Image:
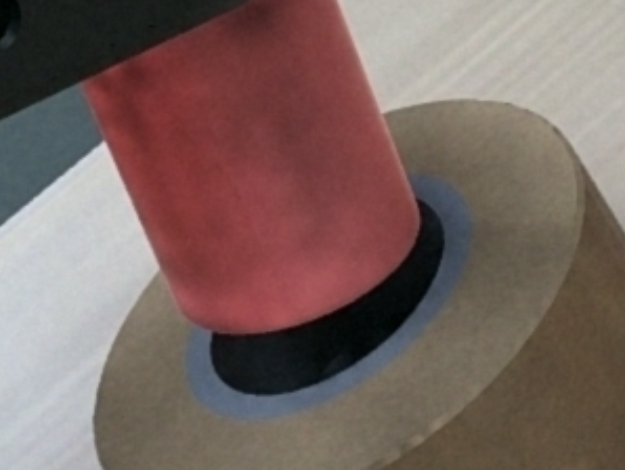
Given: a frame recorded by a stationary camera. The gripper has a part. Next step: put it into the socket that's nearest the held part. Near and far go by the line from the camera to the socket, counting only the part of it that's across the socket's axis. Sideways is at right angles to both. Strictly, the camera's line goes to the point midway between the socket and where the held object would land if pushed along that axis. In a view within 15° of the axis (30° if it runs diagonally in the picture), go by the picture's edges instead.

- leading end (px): (298, 260)
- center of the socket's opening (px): (324, 291)
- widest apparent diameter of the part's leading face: 260 px
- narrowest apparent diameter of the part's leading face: 119 px
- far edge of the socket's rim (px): (283, 236)
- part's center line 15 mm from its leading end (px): (252, 146)
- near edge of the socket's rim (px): (371, 352)
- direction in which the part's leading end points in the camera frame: [0.32, 0.82, 0.47]
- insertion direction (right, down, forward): [0.51, 0.68, 0.53]
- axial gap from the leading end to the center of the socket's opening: 0.55 cm
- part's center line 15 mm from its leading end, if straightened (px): (226, 165)
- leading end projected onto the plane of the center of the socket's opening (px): (324, 294)

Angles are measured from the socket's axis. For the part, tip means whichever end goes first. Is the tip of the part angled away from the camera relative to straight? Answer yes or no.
no

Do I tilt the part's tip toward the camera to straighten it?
No.

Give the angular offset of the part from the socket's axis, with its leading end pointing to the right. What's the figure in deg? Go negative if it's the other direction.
-13.3

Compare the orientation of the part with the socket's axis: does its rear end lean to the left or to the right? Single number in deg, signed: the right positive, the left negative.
13.3
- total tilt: 13.5°
